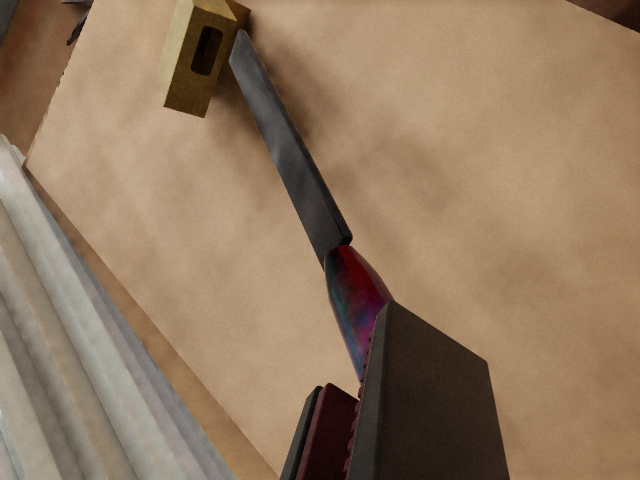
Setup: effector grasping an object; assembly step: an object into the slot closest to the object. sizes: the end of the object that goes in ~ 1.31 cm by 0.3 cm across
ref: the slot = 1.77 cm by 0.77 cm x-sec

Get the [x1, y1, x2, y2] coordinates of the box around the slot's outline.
[190, 26, 222, 75]
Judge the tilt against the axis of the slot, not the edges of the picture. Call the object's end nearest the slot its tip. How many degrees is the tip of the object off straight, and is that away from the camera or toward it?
13°, toward the camera
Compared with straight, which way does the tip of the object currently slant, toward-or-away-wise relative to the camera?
Toward the camera
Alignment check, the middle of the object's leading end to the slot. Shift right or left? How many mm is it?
left, 10.4 mm
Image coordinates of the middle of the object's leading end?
(236, 46)
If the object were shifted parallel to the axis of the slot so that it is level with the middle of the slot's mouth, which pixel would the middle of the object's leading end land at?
(229, 33)
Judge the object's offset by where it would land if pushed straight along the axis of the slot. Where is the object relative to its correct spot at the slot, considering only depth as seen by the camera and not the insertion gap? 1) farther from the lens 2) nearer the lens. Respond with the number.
2
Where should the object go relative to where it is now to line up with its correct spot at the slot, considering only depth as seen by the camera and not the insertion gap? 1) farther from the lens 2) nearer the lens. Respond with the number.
1
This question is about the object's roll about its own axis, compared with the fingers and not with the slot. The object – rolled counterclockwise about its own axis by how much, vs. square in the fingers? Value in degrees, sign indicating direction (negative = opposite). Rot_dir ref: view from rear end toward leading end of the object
12
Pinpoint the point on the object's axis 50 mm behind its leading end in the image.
(278, 130)
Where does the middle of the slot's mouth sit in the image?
(206, 51)
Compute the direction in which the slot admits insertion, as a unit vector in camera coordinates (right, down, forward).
[-0.26, -0.53, 0.81]
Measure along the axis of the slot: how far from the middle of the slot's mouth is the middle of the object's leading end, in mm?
16.1 mm
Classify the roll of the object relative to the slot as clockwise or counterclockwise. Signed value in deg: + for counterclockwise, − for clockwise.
4
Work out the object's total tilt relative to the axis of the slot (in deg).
13 degrees
